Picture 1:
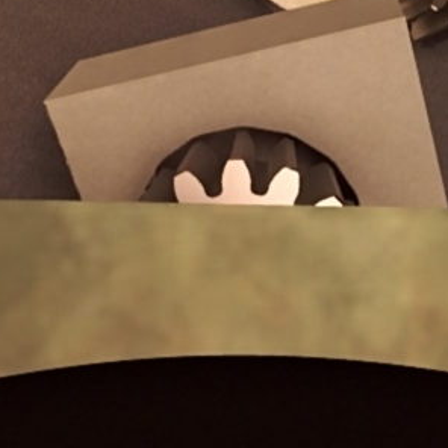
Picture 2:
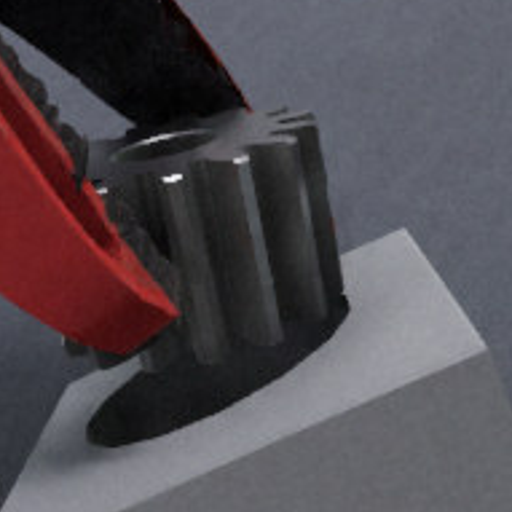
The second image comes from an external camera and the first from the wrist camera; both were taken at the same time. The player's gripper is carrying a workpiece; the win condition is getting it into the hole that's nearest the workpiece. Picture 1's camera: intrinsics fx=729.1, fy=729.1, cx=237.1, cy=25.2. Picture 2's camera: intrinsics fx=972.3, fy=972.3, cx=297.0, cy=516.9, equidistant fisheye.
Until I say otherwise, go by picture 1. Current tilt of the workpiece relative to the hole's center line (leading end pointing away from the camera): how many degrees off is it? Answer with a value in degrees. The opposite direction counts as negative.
+16.6
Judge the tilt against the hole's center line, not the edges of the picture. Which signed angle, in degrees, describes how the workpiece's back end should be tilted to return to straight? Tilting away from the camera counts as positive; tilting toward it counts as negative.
+16.6°
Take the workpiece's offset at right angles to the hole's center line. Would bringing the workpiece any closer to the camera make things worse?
Yes
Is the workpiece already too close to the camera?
Yes
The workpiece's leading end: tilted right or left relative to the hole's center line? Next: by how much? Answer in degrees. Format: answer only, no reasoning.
left, 0.4 deg
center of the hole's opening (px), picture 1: (249, 229)
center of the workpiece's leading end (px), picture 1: (247, 243)
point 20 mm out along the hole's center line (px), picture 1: (240, 294)
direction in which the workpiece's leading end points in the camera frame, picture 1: [0.05, -0.02, 1.00]
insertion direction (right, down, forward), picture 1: [0.09, -0.30, 0.95]
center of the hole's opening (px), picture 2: (214, 363)
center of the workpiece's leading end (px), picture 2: (202, 307)
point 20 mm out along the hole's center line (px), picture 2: (153, 248)
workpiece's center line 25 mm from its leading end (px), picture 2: (165, 145)
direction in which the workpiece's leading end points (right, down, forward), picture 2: [0.17, 0.81, 0.56]
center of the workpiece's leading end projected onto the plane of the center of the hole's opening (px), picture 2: (229, 358)
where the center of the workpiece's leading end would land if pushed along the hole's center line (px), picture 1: (251, 217)
